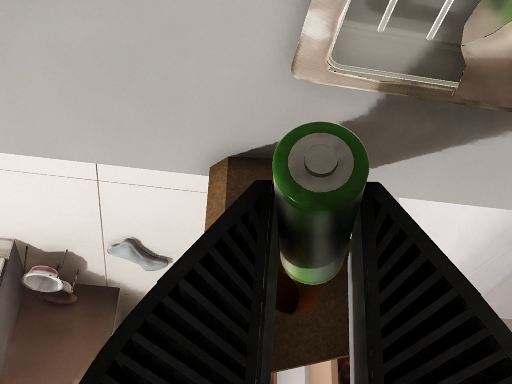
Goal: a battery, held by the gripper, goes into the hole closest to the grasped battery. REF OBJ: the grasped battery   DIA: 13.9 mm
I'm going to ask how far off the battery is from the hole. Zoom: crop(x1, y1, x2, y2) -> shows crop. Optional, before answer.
crop(240, 134, 490, 384)
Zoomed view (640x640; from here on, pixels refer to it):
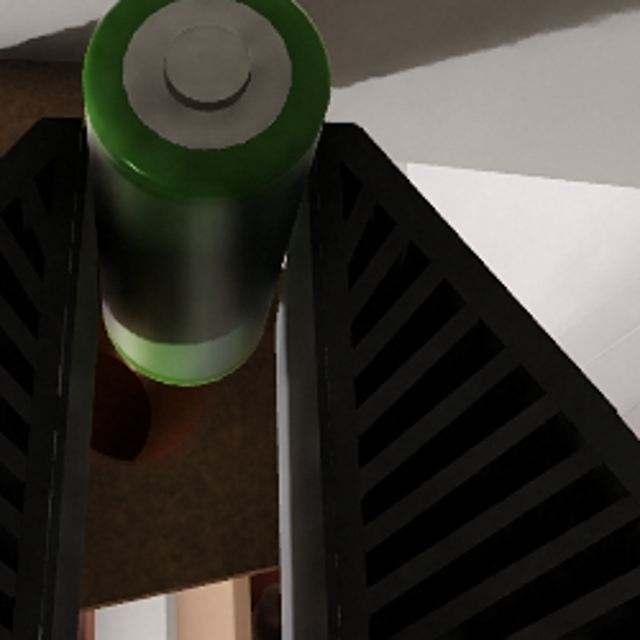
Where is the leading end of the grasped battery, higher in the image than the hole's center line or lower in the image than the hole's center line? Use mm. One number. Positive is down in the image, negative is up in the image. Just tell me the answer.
-3.6
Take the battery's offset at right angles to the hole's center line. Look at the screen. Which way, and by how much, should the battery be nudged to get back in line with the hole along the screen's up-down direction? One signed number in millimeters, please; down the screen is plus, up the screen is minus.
+3.6 mm
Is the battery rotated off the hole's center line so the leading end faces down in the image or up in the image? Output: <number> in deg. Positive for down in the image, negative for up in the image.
6
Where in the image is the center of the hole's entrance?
(131, 384)
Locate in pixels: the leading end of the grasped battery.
(184, 307)
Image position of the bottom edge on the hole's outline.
(132, 461)
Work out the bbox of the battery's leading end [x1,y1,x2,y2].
[103, 230, 265, 388]
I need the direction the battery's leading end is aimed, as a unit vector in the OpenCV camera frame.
[0.06, 0.37, 0.93]
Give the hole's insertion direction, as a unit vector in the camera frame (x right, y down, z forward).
[-0.11, 0.27, 0.96]
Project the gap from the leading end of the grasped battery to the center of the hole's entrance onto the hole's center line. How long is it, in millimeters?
Unclear when looking along the axis: roughly 20 to 37 mm. A side view would settle it.
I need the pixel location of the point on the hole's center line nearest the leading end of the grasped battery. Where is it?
(180, 350)
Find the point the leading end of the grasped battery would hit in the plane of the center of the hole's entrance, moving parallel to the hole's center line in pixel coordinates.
(135, 348)
